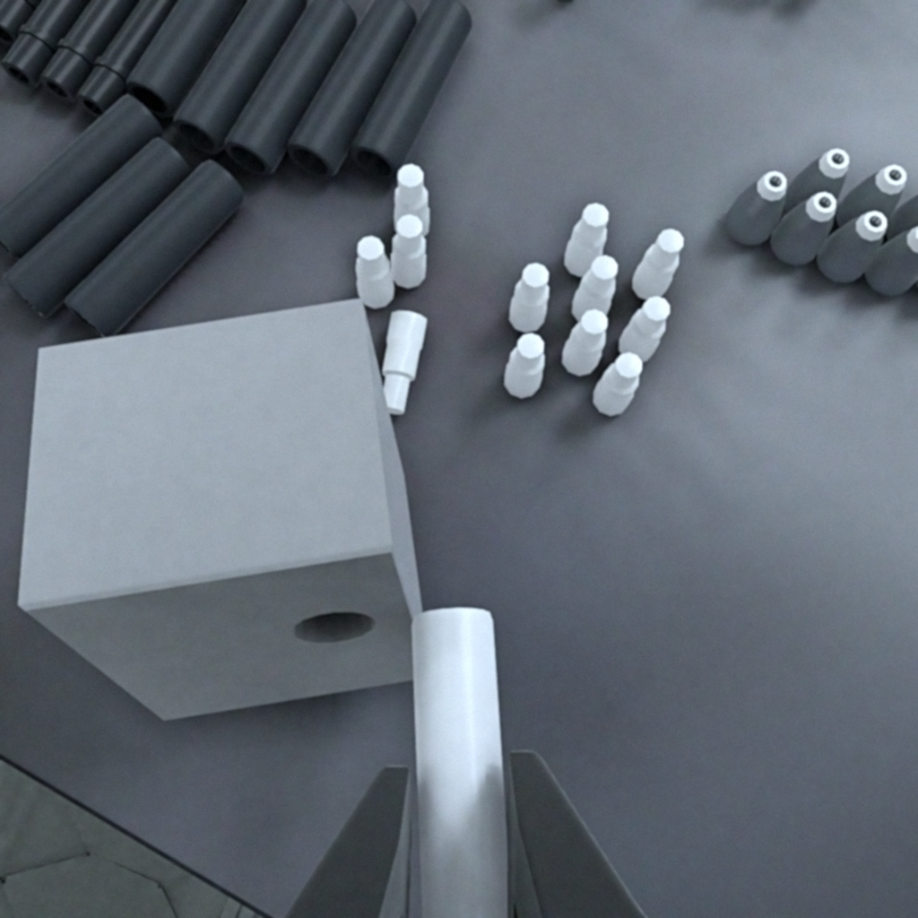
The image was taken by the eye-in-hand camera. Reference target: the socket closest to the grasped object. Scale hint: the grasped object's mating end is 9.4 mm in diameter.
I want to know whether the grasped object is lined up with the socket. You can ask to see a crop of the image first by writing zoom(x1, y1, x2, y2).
zoom(170, 370, 640, 840)
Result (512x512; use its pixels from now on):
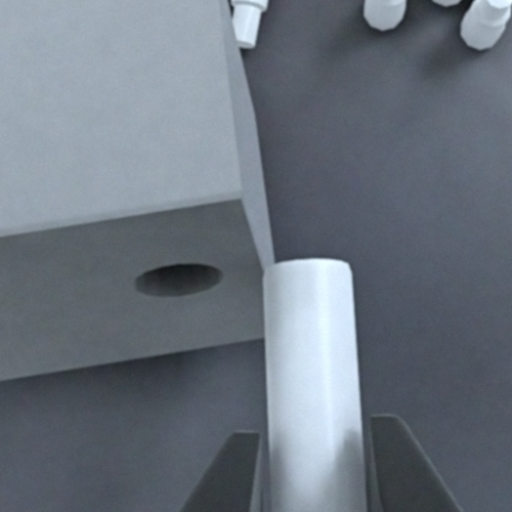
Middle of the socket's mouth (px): (178,280)
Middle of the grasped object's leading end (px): (307,267)
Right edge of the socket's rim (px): (224,274)
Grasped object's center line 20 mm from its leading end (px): (316,463)
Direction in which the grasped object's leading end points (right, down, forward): [-0.05, -0.94, 0.35]
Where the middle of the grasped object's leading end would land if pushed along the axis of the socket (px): (303,245)

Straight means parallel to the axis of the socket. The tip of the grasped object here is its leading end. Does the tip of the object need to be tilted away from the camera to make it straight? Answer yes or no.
yes

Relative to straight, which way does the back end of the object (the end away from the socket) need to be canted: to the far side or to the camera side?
Camera side

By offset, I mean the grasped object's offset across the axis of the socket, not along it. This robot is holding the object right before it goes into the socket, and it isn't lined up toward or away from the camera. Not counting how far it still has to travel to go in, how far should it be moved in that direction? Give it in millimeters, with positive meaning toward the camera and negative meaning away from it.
-5.7 mm

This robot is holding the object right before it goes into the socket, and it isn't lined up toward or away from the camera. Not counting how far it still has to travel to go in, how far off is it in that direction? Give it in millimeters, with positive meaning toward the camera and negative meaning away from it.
+5.7 mm

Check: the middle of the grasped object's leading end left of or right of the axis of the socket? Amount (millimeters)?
Right, 14.2 mm

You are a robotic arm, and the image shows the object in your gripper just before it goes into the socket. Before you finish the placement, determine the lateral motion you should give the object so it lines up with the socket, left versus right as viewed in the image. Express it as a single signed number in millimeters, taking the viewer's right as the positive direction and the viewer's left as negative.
-14.2 mm
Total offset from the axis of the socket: 15.3 mm
